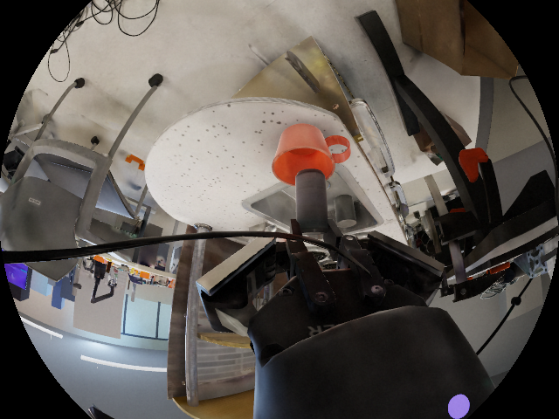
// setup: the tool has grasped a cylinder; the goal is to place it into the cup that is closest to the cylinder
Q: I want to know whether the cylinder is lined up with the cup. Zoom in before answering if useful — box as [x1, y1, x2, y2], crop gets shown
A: [260, 130, 380, 250]
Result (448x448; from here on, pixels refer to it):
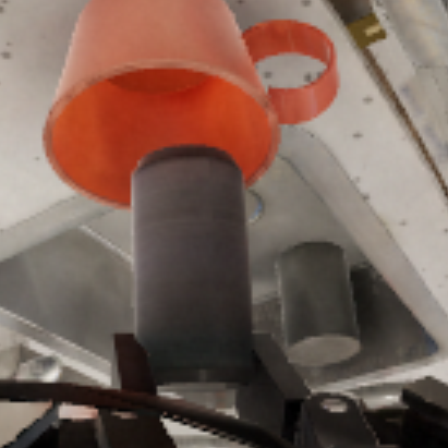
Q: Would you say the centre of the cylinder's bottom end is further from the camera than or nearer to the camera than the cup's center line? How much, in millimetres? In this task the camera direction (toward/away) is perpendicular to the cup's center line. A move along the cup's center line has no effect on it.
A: Further, 2.3 mm
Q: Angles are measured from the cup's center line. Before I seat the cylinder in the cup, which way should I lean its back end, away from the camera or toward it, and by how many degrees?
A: Toward the camera, by 15 degrees.
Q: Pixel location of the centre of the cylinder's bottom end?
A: [186, 164]
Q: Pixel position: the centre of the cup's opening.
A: [162, 147]
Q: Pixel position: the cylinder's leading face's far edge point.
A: [186, 182]
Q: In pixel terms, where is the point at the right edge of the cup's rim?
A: [271, 142]
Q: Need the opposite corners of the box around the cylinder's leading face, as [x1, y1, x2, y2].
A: [135, 143, 236, 182]
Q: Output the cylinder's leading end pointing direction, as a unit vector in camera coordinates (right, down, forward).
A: [0.00, -0.98, 0.22]
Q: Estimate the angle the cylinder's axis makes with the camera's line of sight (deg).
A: 67 deg
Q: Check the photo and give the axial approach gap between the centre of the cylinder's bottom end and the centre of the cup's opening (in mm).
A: 3.7 mm
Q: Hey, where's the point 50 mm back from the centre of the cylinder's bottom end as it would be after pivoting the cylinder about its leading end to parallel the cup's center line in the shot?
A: [196, 354]
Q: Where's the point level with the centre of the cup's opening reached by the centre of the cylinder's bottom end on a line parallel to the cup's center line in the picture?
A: [185, 152]
